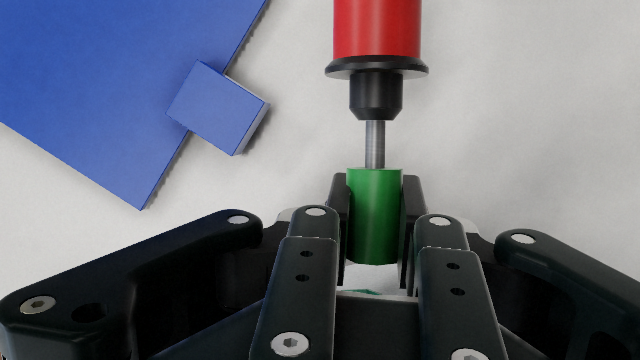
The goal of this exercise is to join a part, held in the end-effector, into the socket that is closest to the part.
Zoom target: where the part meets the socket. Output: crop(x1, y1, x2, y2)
crop(220, 60, 480, 320)
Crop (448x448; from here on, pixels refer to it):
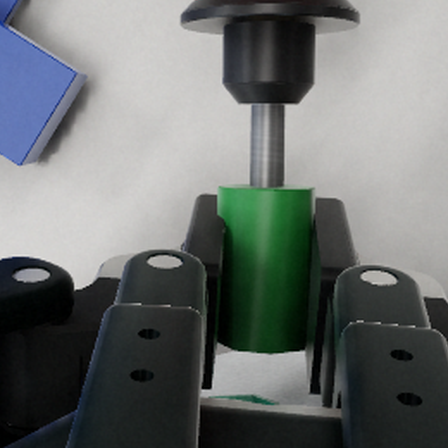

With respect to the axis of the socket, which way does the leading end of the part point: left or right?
left

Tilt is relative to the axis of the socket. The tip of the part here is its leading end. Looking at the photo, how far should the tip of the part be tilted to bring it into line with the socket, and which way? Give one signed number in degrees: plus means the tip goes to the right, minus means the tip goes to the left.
9°

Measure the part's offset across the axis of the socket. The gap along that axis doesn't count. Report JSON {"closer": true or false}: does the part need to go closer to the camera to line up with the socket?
{"closer": true}

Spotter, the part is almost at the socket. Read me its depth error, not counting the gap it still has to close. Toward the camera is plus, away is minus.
-3 mm

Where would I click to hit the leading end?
[264, 342]

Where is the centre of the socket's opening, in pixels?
[214, 413]

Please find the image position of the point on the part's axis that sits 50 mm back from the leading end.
[268, 59]

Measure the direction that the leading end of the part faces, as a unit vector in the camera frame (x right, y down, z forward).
[-0.01, 1.00, 0.08]

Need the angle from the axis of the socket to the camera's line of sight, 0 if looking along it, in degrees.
74°

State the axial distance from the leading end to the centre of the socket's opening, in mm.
10 mm

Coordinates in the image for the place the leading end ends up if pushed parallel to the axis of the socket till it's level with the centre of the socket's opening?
[273, 400]
